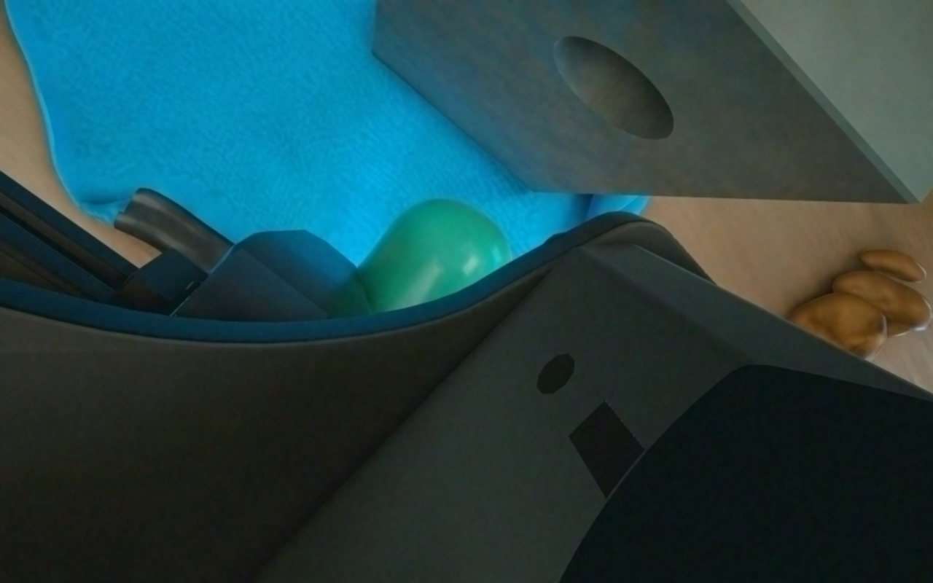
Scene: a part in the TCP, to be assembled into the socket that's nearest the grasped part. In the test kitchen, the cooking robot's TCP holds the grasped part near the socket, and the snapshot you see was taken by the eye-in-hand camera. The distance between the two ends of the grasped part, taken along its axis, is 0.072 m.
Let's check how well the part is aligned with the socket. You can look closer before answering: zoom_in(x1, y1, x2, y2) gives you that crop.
zoom_in(260, 0, 710, 450)
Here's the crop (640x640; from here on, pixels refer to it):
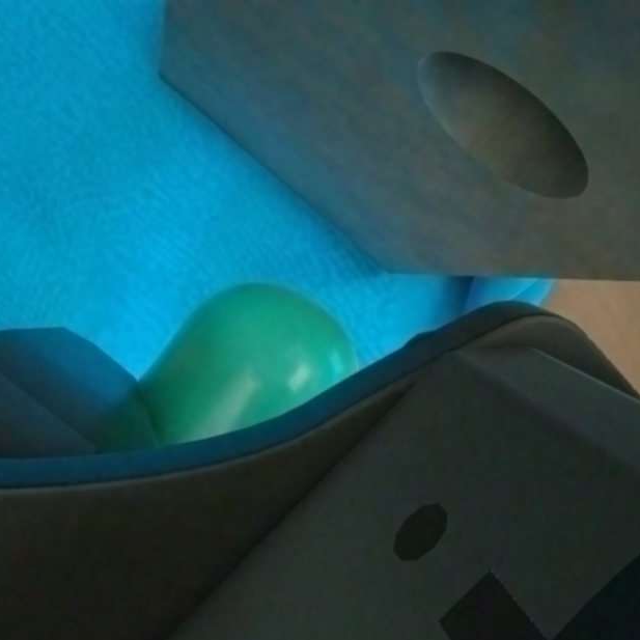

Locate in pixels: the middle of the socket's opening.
x=499, y=130

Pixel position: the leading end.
x=331, y=315

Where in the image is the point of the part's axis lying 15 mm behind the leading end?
x=238, y=405

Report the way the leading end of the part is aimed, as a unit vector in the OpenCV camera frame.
[0.72, -0.69, -0.10]

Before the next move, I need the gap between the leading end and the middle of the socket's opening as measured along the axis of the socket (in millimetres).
28.3 mm

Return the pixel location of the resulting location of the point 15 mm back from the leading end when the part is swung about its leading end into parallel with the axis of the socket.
x=252, y=418

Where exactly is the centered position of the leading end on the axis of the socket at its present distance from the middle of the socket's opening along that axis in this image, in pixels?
x=347, y=327

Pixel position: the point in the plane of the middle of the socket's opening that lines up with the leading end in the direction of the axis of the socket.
x=483, y=117

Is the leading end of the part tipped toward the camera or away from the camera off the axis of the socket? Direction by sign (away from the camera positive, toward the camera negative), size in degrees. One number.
-4

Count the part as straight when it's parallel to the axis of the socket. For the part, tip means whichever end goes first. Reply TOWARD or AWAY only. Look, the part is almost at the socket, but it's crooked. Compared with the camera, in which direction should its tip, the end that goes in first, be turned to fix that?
AWAY

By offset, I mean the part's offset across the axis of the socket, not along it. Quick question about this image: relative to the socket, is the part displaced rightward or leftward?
It's displaced leftward.

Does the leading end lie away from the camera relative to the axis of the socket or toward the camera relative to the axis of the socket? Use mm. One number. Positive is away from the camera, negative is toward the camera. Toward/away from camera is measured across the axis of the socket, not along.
-0.1

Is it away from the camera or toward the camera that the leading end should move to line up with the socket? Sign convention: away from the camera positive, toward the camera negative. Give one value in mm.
0.1

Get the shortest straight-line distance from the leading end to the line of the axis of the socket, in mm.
2.4 mm
